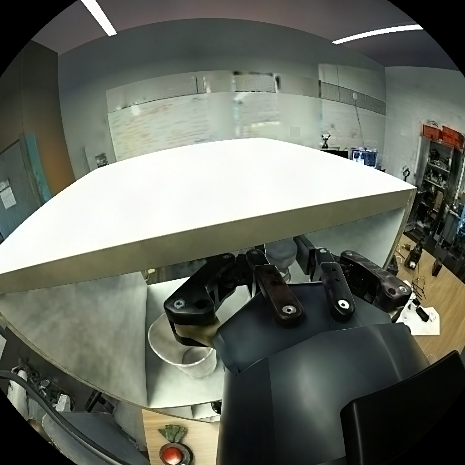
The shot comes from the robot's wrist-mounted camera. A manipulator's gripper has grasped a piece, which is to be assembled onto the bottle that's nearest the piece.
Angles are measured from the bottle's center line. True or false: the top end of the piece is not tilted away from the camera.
True
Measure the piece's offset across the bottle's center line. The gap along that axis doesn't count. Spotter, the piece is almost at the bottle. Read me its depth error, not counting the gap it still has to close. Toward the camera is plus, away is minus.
+4 mm
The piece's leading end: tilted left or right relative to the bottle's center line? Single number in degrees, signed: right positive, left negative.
-3
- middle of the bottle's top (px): [277, 270]
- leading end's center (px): [279, 255]
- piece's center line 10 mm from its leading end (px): [280, 247]
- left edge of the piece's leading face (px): [263, 253]
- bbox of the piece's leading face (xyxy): [263, 243, 295, 268]
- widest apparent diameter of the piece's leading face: 32 px
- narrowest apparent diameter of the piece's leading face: 24 px
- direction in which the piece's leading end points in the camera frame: [0.07, 0.73, 0.68]
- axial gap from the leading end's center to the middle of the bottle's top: 22 mm
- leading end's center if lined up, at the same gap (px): [279, 252]
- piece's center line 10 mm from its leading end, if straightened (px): [280, 246]
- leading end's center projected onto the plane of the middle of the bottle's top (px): [277, 273]
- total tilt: 10°
